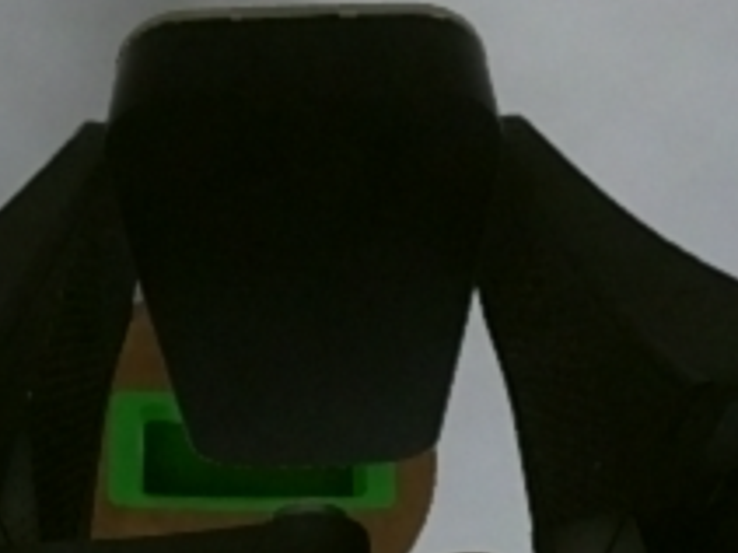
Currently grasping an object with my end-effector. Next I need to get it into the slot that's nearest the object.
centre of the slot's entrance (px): (252, 452)
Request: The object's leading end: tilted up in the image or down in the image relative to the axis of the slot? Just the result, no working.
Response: down
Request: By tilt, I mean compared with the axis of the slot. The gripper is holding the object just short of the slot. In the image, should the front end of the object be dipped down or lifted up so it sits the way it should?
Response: up
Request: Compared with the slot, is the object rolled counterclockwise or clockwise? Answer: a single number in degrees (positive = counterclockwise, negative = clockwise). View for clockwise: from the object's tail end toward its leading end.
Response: -1
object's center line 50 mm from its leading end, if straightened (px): (351, 369)
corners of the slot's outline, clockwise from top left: (139, 402), (363, 407), (368, 496), (135, 494)
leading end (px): (314, 431)
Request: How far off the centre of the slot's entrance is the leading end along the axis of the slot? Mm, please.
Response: Unclear when looking along the axis: probably 19 to 42 mm. A look from the side would settle it.
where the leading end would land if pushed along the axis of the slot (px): (300, 453)
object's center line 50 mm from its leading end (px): (310, 313)
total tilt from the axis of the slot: 14°
